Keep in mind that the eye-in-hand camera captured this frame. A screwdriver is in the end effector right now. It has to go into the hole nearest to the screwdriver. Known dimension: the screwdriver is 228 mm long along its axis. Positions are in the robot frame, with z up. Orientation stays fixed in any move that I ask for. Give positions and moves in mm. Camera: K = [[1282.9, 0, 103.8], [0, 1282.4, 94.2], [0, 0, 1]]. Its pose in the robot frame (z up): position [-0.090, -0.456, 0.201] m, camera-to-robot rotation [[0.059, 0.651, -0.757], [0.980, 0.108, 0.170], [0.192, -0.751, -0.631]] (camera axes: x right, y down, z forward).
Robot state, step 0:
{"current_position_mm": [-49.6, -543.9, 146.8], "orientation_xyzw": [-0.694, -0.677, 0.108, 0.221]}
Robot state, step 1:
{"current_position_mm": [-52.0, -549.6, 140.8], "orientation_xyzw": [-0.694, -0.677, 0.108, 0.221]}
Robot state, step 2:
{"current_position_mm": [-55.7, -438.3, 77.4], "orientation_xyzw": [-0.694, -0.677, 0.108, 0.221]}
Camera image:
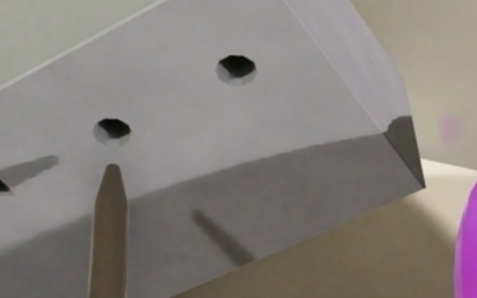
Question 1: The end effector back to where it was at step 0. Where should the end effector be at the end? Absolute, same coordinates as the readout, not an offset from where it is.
[-49.6, -543.9, 146.8]
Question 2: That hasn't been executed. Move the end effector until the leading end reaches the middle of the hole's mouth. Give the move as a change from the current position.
[-9.0, 0.6, -0.2]
